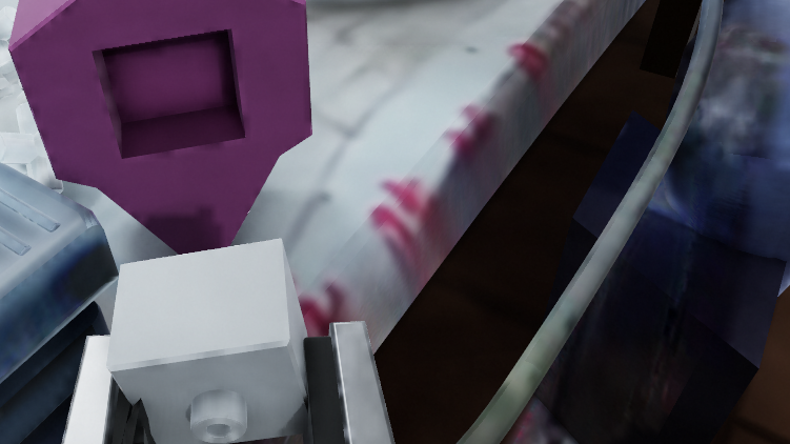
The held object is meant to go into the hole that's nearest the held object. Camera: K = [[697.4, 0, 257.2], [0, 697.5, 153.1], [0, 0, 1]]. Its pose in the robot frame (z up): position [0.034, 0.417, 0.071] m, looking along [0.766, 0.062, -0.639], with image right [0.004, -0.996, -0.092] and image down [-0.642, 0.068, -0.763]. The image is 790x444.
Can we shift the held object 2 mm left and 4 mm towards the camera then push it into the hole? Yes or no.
No. Swing the held object's back end 7° right, pivoting on its leading end. Roll it 7° clockwise, as seen from its back end. Then make that move, and guide it straight in.
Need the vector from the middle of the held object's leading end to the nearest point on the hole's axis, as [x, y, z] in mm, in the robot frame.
[-0.4, 2.2, 4.3]
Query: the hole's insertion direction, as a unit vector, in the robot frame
[0.99, 0.16, 0.00]
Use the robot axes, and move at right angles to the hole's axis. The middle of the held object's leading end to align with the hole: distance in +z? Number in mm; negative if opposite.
4
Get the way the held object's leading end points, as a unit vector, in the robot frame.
[1.00, 0.04, 0.03]
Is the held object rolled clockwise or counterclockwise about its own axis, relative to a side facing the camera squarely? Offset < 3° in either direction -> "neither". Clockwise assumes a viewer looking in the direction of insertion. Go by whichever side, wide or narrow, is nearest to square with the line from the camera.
counterclockwise
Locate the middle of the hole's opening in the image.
x=173, y=97
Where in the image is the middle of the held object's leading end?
x=219, y=298
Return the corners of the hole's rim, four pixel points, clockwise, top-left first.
x=91, y=51, x=231, y=28, x=245, y=137, x=121, y=159
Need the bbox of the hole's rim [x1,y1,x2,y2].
[91, 28, 245, 159]
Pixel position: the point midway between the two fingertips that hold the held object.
x=231, y=384
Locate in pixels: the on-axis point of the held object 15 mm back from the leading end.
x=218, y=420
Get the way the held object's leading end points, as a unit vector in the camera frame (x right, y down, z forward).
[-0.04, -0.66, 0.75]
